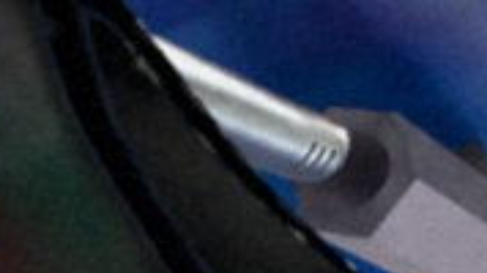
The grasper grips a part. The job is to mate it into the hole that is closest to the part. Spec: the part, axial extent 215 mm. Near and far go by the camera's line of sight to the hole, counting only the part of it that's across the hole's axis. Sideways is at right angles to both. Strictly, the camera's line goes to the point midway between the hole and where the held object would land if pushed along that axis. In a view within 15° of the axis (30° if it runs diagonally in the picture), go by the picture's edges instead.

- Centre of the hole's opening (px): [349, 170]
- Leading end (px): [318, 151]
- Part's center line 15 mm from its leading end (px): [264, 128]
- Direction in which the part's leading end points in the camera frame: [0.48, 0.27, 0.83]
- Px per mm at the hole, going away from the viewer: 6.4
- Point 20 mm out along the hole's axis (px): [283, 131]
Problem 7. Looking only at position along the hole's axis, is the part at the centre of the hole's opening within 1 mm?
No
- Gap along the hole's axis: 7.1 mm
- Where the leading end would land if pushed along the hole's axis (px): [340, 164]
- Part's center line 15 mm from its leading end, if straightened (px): [267, 119]
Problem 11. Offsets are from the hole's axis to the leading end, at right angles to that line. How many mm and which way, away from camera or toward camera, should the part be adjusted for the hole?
1.7 mm toward the camera.
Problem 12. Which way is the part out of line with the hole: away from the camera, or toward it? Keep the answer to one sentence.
It is out of line away from the camera.
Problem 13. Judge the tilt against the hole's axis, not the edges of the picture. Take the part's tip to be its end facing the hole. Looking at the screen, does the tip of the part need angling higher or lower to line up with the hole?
Lower
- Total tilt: 5°
